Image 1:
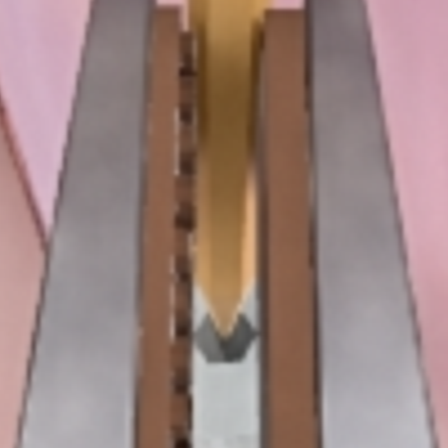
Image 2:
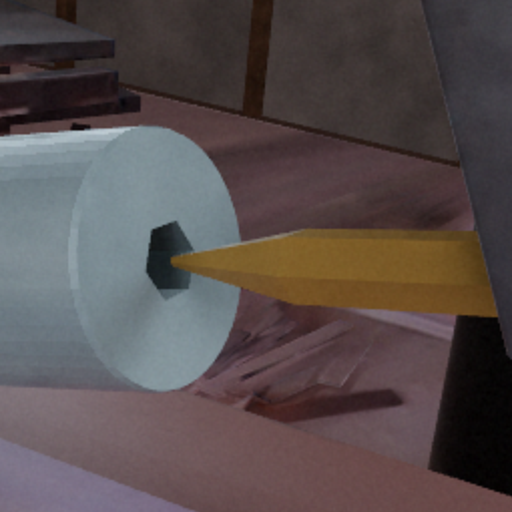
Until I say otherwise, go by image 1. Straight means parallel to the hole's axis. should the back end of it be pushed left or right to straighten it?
left

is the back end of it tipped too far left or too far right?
right
